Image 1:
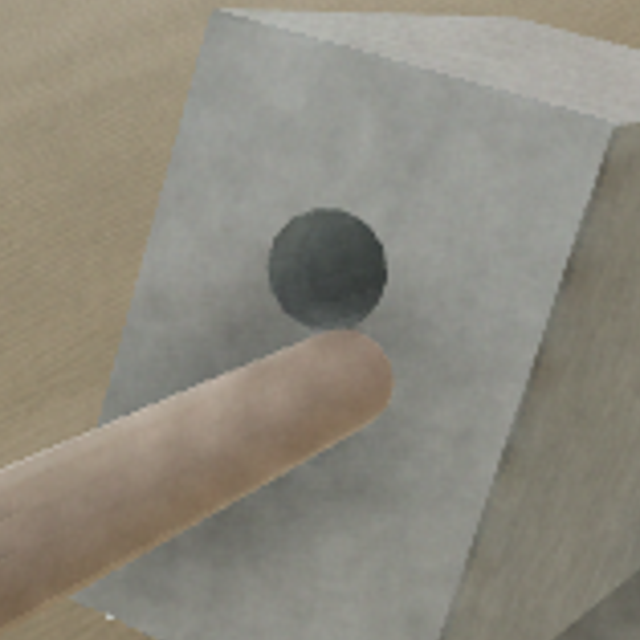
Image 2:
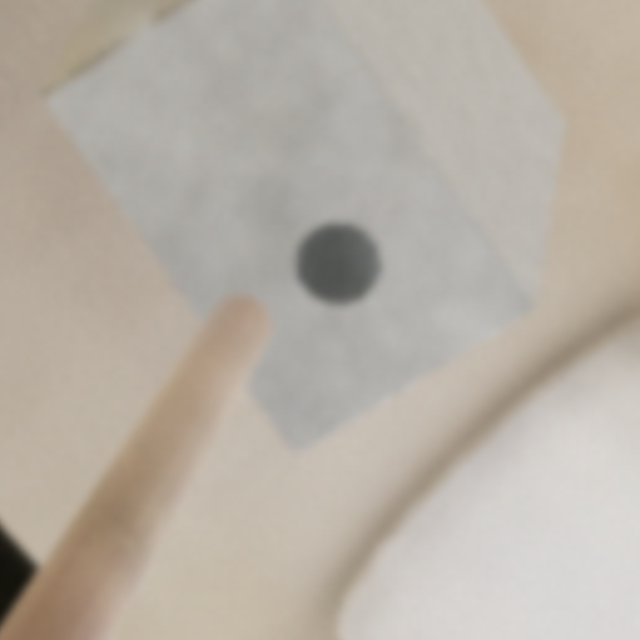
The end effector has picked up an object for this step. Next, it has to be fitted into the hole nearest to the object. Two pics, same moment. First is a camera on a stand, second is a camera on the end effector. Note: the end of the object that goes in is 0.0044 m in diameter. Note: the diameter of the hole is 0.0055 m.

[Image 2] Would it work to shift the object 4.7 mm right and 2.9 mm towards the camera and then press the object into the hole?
No. Swing the object's back end 3° right and 3° away from the camera, pivoting on its leading end. Then make that move, and slide it straight in.
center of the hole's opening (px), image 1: [326, 269]
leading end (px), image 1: [353, 374]
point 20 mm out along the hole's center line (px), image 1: [117, 319]
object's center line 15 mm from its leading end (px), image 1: [175, 462]
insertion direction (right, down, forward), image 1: [0.59, -0.12, 0.80]
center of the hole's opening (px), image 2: [338, 263]
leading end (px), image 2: [241, 322]
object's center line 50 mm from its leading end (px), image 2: [109, 545]
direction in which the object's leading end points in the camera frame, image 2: [0.28, -0.30, 0.91]
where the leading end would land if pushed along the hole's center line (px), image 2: [255, 283]
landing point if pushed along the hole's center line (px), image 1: [424, 348]
